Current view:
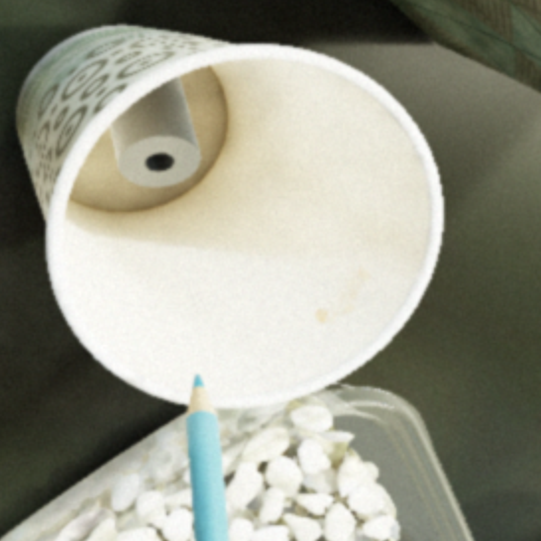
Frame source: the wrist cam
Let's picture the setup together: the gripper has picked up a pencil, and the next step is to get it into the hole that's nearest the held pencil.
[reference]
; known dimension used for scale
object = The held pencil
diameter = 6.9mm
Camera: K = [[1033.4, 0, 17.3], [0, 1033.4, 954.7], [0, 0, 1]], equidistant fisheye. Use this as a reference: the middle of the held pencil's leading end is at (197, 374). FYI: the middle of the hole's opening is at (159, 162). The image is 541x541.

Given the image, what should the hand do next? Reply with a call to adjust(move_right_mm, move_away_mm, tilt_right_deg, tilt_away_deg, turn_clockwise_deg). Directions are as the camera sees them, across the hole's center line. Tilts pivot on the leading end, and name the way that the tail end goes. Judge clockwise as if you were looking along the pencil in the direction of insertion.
adjust(1.3, 9.4, 3, 13, 0)
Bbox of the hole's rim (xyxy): [144, 153, 174, 171]
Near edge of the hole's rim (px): (157, 153)
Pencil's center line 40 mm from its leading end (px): (210, 515)
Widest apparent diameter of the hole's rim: 30 px
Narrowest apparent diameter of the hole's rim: 18 px
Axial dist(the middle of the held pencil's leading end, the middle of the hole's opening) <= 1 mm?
No
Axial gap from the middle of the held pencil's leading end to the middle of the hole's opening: 74.7 mm
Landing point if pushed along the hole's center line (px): (149, 140)
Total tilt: 14°
